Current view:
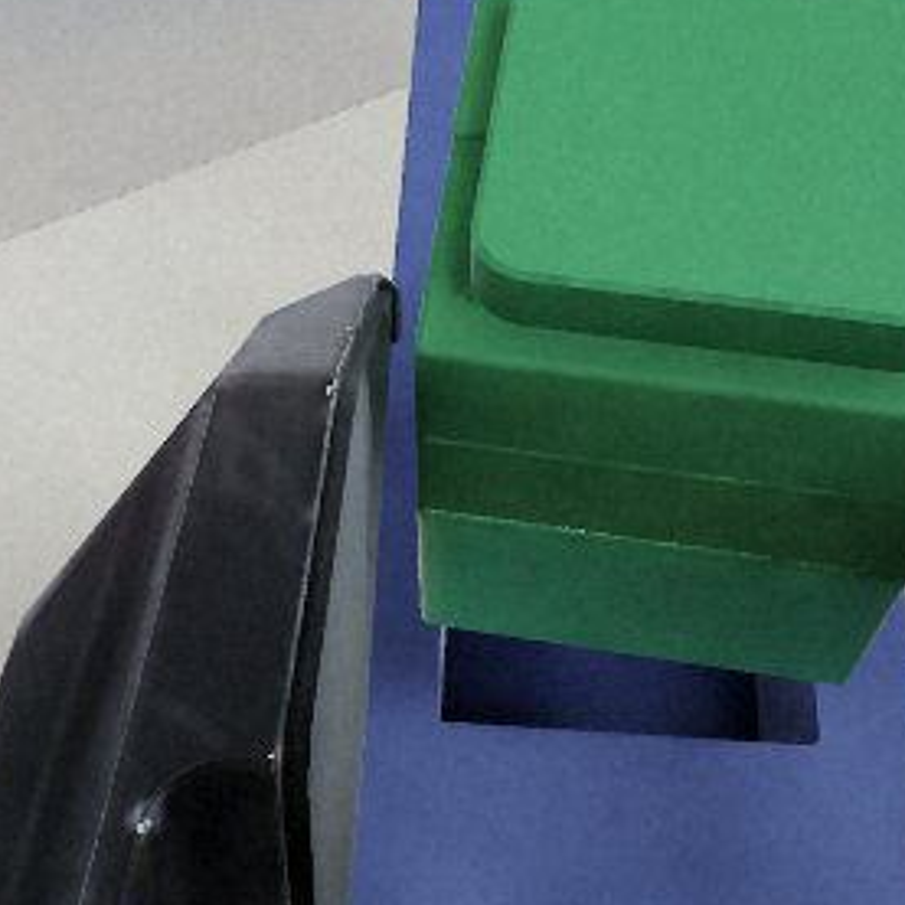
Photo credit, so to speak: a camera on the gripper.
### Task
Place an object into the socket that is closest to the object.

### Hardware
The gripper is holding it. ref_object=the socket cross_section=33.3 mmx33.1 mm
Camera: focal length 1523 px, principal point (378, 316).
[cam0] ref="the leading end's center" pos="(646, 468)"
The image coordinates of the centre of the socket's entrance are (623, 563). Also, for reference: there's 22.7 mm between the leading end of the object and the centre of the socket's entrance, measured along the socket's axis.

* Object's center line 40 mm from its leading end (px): (721, 146)
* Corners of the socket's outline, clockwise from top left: (453, 407), (789, 424), (821, 746), (435, 721)
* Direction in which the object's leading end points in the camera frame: [0.04, 0.55, 0.83]
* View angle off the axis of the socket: 29 deg
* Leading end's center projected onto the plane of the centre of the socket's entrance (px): (618, 598)
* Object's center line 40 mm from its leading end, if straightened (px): (722, 114)
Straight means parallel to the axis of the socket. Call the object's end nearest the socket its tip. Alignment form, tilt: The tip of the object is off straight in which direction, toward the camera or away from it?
The tip is off straight by 4° away from the camera.
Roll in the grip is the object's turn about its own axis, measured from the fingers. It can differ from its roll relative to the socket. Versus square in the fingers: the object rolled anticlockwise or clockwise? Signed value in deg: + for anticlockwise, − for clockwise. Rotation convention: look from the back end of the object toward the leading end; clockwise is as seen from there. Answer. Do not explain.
-6
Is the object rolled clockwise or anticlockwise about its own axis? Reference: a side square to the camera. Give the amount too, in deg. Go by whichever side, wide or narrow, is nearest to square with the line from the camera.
Anticlockwise, 7 deg
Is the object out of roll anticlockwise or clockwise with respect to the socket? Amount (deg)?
Clockwise, 5 deg
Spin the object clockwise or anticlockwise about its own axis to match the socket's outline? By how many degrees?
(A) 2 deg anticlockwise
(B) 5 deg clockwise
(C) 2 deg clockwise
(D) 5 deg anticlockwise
D
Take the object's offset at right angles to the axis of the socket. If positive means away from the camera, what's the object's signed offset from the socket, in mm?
-3.6 mm
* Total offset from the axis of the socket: 0.36 cm
